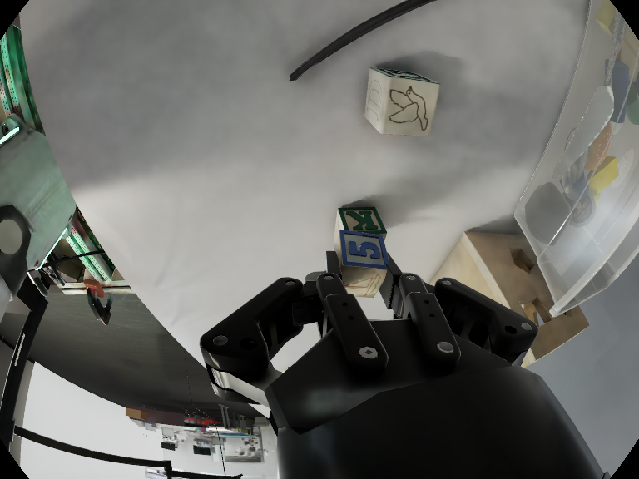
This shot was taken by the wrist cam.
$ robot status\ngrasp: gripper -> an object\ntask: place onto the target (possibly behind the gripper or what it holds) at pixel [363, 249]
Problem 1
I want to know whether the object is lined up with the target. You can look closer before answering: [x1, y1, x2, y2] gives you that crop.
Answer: [300, 180, 420, 300]
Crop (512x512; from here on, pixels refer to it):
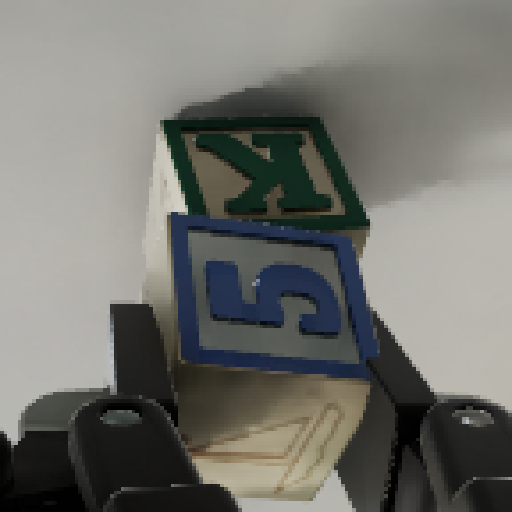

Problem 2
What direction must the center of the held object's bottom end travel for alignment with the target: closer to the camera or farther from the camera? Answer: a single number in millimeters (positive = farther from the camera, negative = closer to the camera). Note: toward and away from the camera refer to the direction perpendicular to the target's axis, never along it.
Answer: 7

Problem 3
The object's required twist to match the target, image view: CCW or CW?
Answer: CCW

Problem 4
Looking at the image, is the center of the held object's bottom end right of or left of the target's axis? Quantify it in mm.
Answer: Left, 5 mm

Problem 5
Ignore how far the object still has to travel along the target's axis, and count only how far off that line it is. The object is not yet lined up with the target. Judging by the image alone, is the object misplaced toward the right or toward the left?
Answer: Toward the left

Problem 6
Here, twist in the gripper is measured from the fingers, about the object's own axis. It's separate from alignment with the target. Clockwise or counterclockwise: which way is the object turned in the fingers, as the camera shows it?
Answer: clockwise

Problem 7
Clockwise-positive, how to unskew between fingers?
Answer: -8°

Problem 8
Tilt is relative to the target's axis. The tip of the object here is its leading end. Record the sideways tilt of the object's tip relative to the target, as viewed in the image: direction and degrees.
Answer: Right, 7°

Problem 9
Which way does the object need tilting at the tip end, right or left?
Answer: Left

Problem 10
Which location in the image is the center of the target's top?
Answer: (269, 298)

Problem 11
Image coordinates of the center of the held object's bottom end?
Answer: (233, 290)

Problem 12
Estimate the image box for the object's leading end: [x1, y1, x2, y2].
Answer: [122, 208, 353, 360]

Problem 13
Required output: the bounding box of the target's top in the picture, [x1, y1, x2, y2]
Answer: [171, 225, 374, 364]

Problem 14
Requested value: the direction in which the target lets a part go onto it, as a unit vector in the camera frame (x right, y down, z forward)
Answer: [-0.14, -0.70, 0.70]

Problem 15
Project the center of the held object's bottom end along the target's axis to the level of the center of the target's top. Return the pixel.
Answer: (230, 280)

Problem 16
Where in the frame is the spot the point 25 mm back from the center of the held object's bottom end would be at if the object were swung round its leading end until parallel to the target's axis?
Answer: (273, 414)
